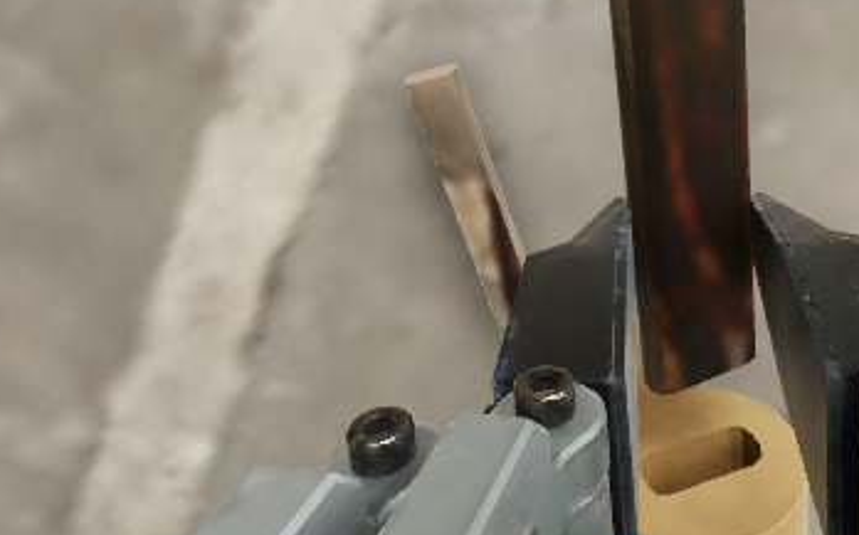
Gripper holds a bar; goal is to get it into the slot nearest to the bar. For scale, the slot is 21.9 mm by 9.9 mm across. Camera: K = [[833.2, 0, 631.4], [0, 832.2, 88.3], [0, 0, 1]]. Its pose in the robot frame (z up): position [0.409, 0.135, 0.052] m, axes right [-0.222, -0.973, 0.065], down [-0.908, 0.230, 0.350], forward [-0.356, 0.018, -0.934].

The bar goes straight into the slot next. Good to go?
No. Roll the bar 6.3 degrees clockwise, as seen from its tail end. Then guide it straight in.
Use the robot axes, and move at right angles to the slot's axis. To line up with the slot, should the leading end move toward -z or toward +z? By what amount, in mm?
-z, 0.3 mm
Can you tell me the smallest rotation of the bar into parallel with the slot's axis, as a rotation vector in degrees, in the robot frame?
[0, 0, 0]
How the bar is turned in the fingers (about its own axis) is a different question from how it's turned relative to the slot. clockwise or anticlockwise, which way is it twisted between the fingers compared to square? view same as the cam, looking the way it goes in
anticlockwise
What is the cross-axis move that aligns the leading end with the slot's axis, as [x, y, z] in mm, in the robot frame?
[0.1, 0.6, -0.3]
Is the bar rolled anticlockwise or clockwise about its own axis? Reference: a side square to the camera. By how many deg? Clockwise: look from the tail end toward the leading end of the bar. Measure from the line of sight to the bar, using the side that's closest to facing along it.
anticlockwise, 28.7 degrees
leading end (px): (699, 365)
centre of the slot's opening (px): (701, 459)
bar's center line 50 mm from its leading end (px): (683, 86)
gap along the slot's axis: 20.6 mm
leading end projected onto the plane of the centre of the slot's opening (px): (704, 460)
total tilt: 0.3 degrees
